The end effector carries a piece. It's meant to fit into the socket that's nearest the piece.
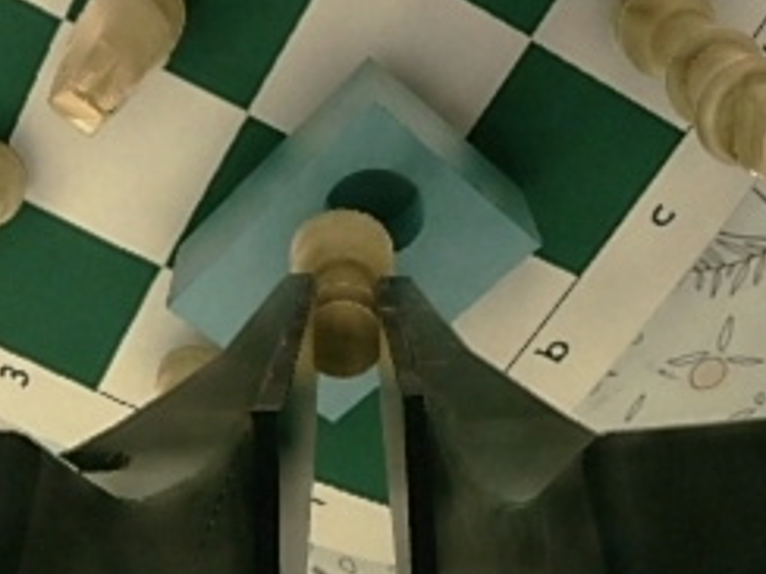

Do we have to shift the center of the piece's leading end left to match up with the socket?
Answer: No
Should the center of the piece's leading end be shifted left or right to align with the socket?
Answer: Right
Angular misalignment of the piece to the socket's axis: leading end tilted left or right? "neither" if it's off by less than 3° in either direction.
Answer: neither
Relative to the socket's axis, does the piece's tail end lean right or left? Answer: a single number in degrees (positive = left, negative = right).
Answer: 1
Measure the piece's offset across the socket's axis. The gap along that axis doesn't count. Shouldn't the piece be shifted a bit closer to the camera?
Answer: Yes
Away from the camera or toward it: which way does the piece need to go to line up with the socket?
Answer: toward
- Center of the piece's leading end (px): [341, 253]
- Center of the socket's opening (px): [373, 214]
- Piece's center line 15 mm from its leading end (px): [342, 305]
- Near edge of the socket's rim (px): [371, 168]
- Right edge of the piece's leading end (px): [392, 249]
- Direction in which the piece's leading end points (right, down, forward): [-0.06, -0.40, 0.92]
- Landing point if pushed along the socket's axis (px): [340, 231]
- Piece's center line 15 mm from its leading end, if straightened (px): [344, 306]
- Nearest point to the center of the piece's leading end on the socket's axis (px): [376, 236]
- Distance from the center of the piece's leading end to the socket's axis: 6 mm
